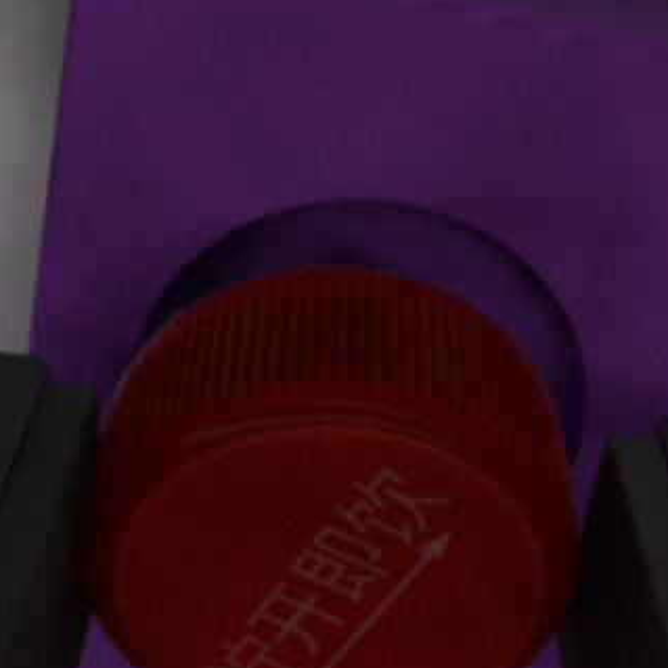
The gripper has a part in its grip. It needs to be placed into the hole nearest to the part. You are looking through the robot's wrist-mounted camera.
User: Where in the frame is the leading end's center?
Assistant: (334, 452)

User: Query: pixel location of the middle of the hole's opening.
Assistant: (358, 411)

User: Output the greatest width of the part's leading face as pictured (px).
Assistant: 449 px

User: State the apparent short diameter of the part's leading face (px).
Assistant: 345 px

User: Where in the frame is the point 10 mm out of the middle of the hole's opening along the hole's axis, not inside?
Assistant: (357, 487)

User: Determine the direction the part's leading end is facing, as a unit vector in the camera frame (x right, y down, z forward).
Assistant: [-0.02, -0.52, 0.85]

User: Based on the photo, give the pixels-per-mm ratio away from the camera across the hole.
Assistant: 11.1

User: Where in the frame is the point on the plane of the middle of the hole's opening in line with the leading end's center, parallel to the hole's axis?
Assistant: (338, 361)

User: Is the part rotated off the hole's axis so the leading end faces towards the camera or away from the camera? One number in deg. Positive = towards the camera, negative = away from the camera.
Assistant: 7

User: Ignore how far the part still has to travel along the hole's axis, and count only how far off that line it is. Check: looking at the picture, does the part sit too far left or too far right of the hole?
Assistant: Too far left

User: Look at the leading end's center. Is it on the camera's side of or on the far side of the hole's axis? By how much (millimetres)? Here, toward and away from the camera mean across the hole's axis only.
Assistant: camera's side, 4.4 mm
